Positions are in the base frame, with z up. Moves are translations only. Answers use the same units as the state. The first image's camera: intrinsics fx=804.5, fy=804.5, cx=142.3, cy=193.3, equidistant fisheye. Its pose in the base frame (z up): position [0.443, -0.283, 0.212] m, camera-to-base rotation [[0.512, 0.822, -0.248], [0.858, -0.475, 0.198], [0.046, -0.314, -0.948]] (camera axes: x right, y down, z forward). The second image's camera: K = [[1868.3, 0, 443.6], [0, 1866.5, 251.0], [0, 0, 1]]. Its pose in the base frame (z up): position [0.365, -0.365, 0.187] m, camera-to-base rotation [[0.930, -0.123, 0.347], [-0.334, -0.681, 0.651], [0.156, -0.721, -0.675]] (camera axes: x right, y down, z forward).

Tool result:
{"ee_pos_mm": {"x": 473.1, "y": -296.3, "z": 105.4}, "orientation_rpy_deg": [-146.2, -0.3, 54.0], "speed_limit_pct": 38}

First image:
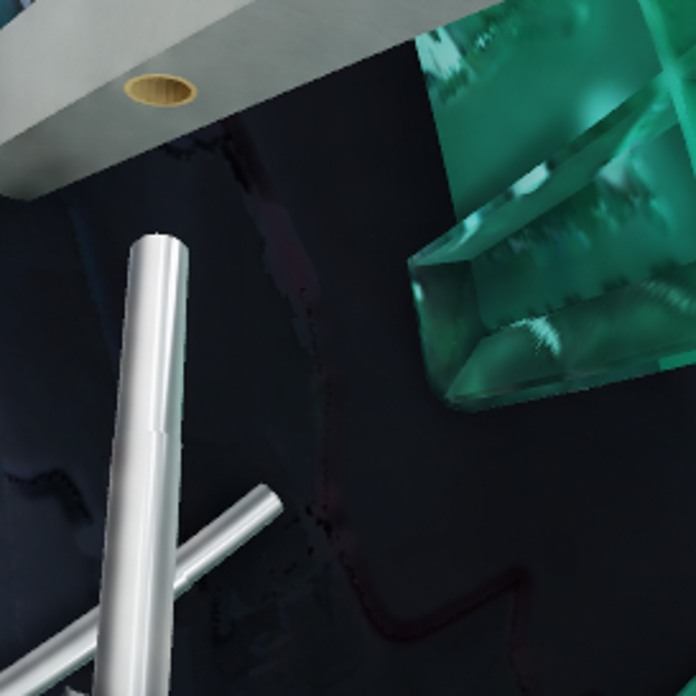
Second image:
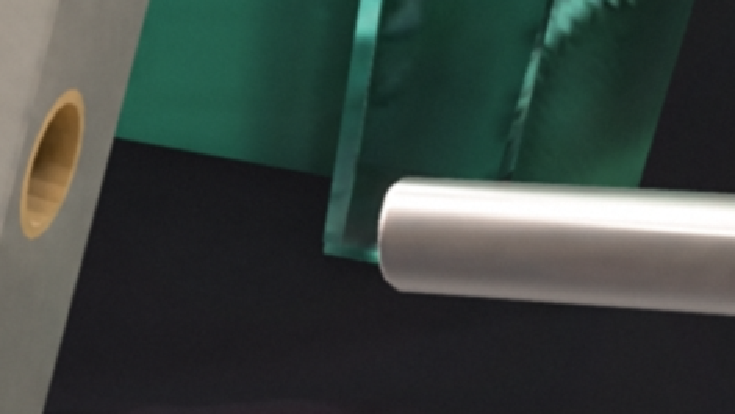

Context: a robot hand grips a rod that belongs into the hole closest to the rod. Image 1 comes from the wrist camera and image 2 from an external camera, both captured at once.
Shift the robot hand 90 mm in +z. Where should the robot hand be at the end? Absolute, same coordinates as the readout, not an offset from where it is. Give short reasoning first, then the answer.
Now at {"x": 473.1, "y": -296.3, "z": 105.4}
Move by {"x": 0.0, "y": 0.0, "z": 90.0}
x: 473.1 + 0.0 = 473.1
y: -296.3 + 0.0 = -296.3
z: 105.4 + 90.0 = 195.4
Answer: {"x": 473.1, "y": -296.3, "z": 195.4}
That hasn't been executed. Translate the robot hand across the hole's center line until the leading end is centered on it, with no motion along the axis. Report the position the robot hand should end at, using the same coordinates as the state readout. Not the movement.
{"x": 472.2, "y": -297.6, "z": 102.9}
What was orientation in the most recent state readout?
[-146.2, -0.3, 54.0]
